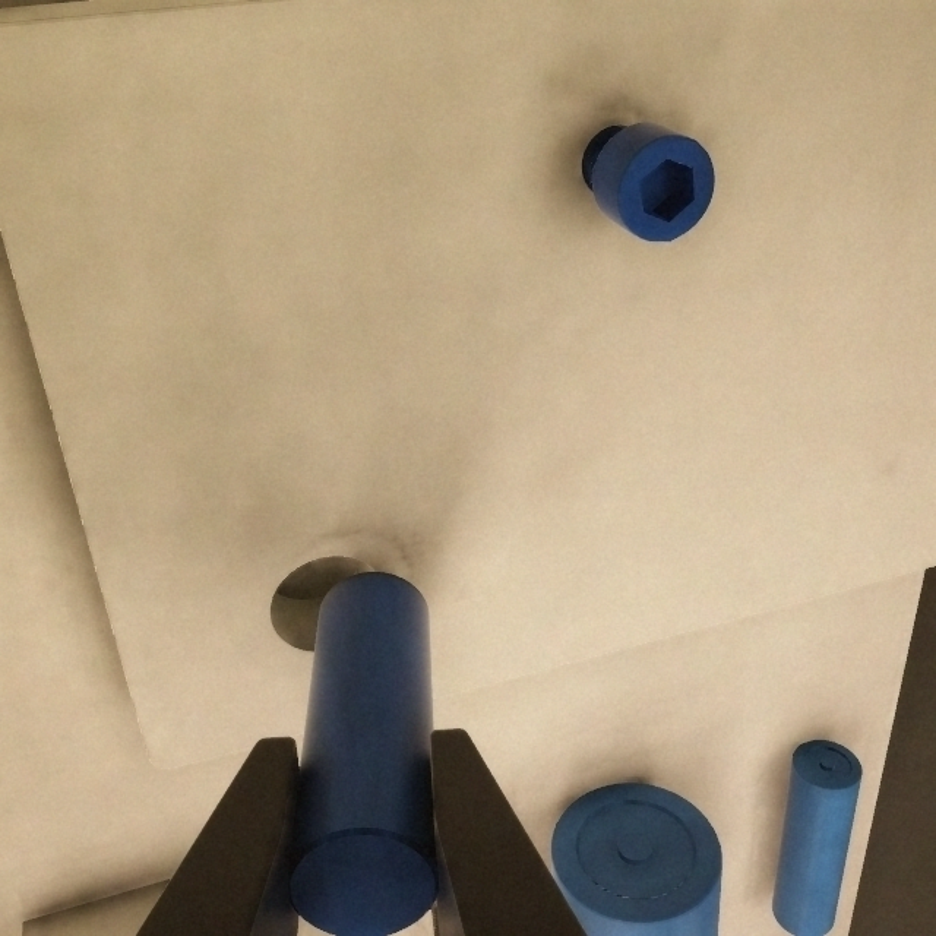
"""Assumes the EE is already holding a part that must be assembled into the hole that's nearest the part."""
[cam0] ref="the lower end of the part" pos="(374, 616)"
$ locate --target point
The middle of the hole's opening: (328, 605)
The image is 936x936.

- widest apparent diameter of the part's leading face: 110 px
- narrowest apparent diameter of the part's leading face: 91 px
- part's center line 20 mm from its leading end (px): (370, 705)
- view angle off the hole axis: 38°
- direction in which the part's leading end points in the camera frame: [-0.05, -0.44, 0.89]
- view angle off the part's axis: 34°
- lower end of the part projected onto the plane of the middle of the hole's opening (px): (367, 599)
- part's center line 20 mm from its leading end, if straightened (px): (411, 707)

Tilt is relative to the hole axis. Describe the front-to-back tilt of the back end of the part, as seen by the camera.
Leaning toward the camera

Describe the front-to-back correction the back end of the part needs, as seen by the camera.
Leaning away from the camera

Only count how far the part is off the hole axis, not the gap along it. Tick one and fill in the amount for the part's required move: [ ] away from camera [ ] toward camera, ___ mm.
Toward camera, 2 mm

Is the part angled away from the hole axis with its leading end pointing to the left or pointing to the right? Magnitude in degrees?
right, 14°

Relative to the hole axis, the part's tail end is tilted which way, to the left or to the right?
left
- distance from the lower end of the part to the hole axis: 6 mm
